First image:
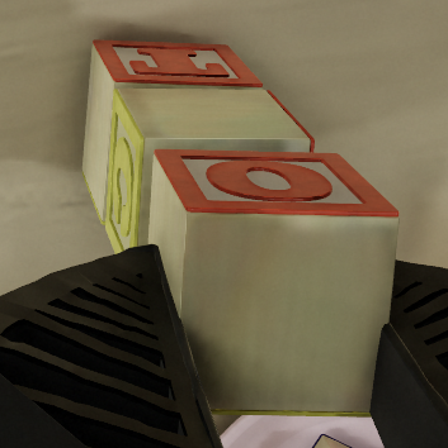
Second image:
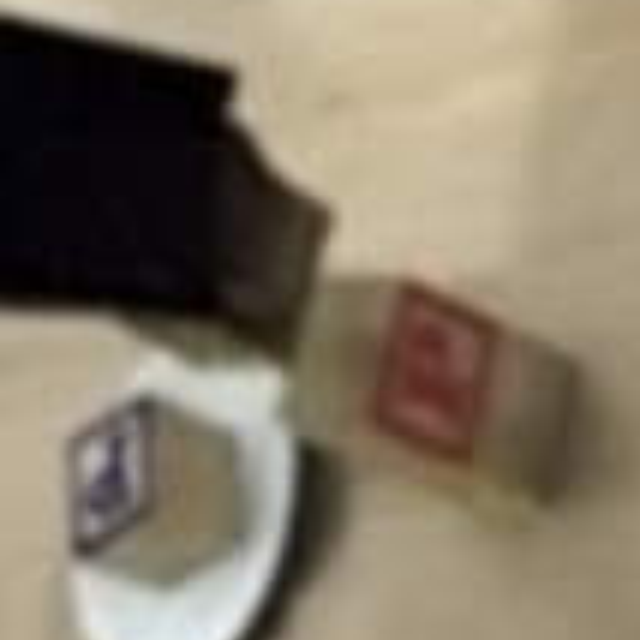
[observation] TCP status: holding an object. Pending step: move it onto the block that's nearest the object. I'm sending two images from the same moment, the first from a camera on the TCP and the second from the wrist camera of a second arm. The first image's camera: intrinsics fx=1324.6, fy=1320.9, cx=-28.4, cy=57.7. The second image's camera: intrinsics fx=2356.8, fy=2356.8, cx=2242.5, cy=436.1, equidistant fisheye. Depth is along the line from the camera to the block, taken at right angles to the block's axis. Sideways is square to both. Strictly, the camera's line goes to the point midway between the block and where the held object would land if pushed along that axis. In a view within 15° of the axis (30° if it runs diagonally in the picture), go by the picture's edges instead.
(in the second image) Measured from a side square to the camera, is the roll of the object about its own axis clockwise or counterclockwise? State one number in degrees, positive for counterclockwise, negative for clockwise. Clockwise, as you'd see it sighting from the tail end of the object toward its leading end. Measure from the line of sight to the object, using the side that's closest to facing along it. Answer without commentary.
18

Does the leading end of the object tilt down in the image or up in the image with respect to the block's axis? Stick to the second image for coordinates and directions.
Down

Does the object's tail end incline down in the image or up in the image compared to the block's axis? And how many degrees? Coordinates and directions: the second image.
Up, 3 degrees

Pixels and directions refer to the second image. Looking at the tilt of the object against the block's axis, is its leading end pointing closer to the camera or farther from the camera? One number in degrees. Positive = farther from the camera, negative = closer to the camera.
-3

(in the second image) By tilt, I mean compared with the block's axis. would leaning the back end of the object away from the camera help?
no

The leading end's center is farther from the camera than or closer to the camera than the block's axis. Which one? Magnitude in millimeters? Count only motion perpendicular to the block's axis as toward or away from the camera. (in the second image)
Farther, 3.2 mm
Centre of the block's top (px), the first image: [222, 217]
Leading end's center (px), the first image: [239, 242]
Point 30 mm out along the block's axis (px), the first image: [269, 294]
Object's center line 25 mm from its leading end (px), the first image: [278, 303]
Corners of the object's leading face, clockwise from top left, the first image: [153, 148], [338, 152], [322, 332], [142, 329]
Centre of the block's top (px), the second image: [337, 347]
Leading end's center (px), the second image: [267, 293]
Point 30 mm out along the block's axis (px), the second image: [230, 293]
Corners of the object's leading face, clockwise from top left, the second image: [246, 217], [339, 212], [291, 373], [199, 372]
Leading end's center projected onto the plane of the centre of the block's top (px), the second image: [334, 328]
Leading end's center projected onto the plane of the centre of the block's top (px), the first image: [211, 196]

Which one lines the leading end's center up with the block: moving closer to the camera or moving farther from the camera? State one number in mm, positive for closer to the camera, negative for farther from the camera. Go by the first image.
-4.4

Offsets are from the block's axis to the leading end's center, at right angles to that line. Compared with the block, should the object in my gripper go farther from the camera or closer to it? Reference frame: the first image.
It should go farther from the camera.
